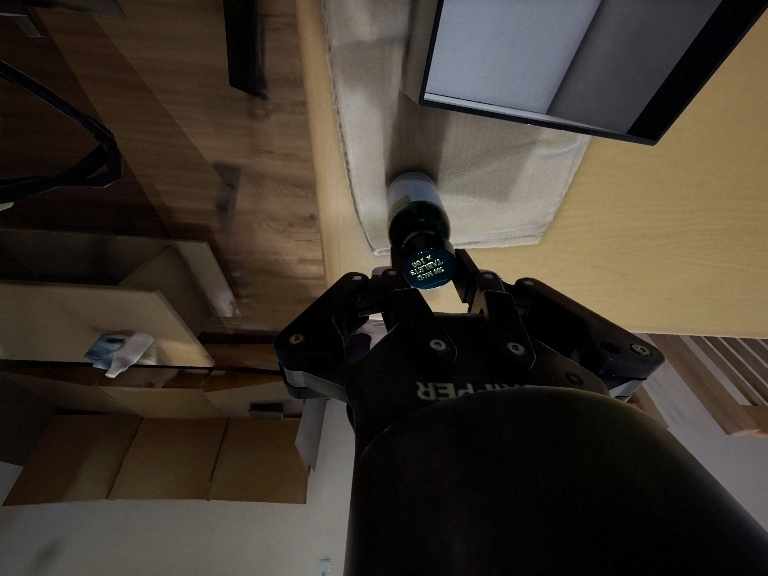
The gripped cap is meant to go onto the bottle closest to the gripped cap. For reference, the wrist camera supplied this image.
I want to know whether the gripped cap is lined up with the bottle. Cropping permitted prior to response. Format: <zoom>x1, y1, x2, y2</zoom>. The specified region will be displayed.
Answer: <zoom>370, 200, 470, 300</zoom>
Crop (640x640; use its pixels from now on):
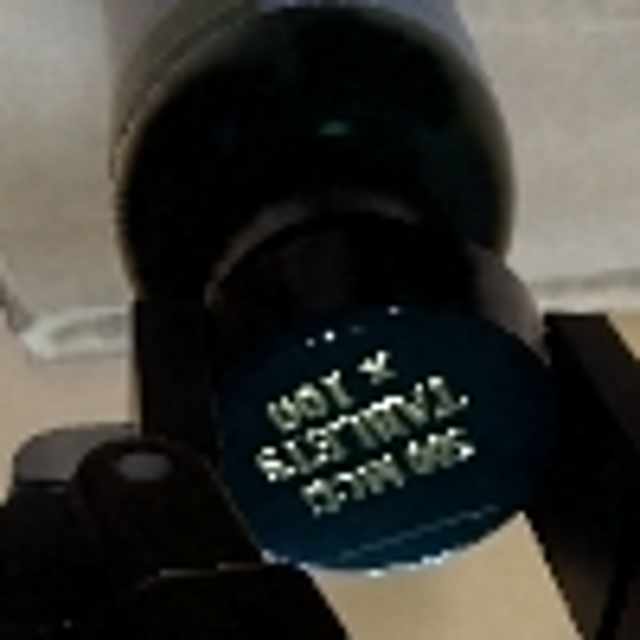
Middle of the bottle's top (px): [339, 333]
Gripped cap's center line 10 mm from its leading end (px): [369, 430]
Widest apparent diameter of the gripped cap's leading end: 365 px
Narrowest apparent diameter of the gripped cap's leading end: 268 px
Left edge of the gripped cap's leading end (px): [188, 404]
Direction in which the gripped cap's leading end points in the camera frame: [0.03, -0.75, 0.66]
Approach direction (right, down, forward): [-0.01, -0.68, 0.73]
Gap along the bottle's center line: 2.8 mm
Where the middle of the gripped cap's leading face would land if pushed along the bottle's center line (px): [357, 354]
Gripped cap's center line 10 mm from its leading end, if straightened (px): [374, 423]
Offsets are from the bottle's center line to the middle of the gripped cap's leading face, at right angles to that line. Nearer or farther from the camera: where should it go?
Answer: nearer
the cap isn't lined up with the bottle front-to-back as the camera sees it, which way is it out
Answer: back, away from the camera
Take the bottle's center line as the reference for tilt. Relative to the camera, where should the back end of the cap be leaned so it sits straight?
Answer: Toward the camera
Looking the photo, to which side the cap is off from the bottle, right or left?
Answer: Right
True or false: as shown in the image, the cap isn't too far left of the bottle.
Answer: True
